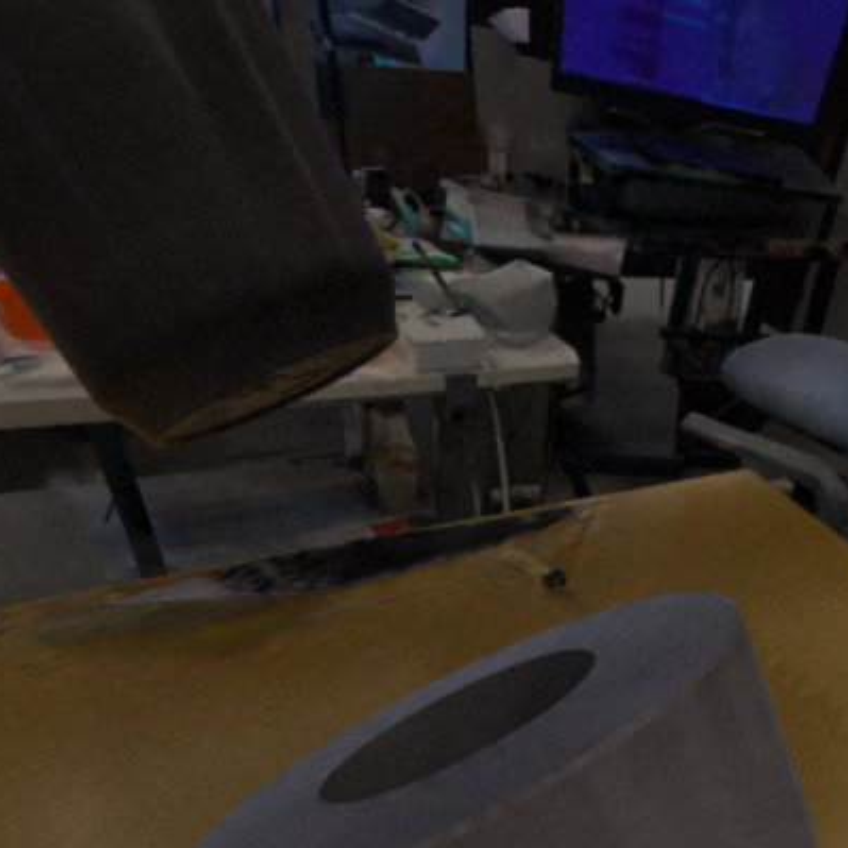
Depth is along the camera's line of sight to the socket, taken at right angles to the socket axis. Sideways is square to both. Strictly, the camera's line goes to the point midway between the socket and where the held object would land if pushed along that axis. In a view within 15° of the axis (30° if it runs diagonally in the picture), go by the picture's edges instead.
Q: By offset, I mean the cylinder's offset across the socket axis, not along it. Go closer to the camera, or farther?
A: Closer.
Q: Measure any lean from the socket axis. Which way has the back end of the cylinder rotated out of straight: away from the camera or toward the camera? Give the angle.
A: Toward the camera, 5°
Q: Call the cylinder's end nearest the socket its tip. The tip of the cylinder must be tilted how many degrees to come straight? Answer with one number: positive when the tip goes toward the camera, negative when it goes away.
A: +5°
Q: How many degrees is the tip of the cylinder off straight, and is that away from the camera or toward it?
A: 5°, away from the camera
